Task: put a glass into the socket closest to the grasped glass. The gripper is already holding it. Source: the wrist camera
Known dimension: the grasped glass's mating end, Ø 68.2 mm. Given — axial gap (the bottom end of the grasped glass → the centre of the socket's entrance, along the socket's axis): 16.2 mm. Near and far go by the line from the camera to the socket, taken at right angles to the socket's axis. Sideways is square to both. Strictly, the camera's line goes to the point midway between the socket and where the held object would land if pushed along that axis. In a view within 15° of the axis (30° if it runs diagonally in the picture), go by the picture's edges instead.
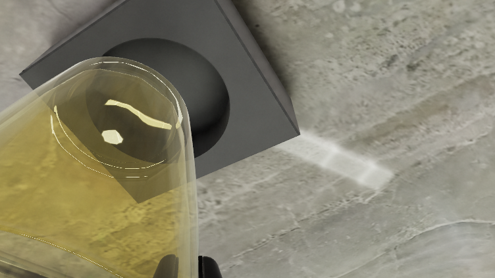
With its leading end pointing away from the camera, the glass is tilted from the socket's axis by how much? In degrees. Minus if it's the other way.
-0.6
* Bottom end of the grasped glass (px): (120, 119)
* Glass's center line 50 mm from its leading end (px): (78, 206)
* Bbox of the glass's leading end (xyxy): [52, 55, 189, 172]
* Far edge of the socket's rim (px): (133, 157)
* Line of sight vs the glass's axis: 37.8°
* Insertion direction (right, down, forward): [0.12, -0.48, 0.87]
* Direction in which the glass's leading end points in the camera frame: [0.11, -0.49, 0.86]
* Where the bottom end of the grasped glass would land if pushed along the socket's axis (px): (129, 100)
